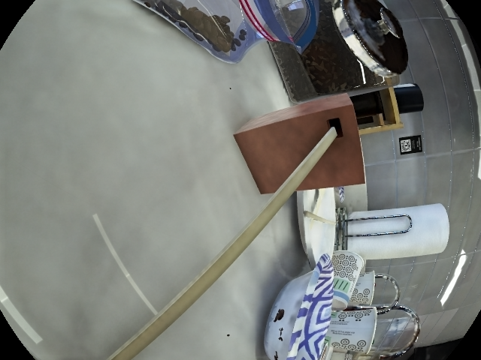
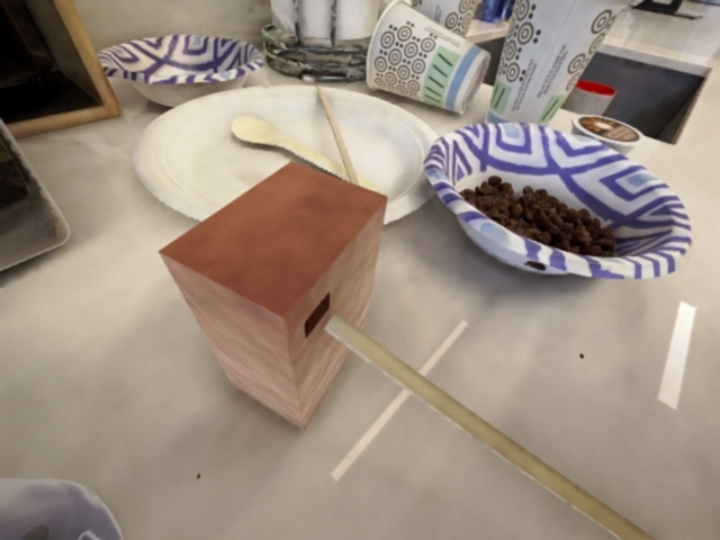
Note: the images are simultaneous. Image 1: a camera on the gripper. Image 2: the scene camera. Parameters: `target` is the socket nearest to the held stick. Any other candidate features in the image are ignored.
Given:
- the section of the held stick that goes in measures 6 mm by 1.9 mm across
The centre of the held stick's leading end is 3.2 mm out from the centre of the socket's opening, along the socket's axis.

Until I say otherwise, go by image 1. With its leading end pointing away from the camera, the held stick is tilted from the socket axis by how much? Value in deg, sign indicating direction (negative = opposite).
-7.6
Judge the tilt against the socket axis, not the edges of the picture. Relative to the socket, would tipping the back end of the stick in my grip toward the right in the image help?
Yes
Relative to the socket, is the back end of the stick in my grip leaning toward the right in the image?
No
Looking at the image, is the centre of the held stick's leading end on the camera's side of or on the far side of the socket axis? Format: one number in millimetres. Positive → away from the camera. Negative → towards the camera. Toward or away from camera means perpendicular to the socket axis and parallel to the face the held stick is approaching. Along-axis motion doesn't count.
0
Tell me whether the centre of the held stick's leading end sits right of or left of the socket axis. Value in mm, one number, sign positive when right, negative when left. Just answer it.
0
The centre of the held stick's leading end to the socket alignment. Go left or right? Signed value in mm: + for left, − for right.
0
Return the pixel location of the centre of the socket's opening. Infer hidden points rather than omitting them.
x=335, y=128
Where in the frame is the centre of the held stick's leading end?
x=334, y=131
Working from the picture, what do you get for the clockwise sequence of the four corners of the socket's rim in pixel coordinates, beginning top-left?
x=326, y=120, x=339, y=117, x=343, y=136, x=331, y=139
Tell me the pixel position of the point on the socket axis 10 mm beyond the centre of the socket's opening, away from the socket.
x=335, y=135
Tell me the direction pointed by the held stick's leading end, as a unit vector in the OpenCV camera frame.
[0.64, -0.62, 0.44]
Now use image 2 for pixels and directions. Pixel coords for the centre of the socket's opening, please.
x=317, y=314
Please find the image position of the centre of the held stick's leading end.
x=329, y=320
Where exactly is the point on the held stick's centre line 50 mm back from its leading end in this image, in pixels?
x=487, y=425
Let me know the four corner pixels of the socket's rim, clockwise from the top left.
x=329, y=290, x=329, y=307, x=305, y=339, x=304, y=323
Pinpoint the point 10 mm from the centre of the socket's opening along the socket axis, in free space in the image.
x=351, y=332
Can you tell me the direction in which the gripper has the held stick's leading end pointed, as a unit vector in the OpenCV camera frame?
[-0.83, -0.56, -0.04]
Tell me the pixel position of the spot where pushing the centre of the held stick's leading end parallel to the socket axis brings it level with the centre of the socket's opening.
x=318, y=314
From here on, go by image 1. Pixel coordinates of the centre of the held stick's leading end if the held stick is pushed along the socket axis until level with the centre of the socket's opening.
x=334, y=129
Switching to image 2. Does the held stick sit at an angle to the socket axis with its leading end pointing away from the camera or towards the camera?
towards
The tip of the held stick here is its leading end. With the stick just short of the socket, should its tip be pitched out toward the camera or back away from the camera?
Back away from the camera
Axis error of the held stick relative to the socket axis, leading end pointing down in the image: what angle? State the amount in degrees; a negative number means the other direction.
-6.5
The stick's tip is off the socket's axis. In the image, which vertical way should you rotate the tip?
Down
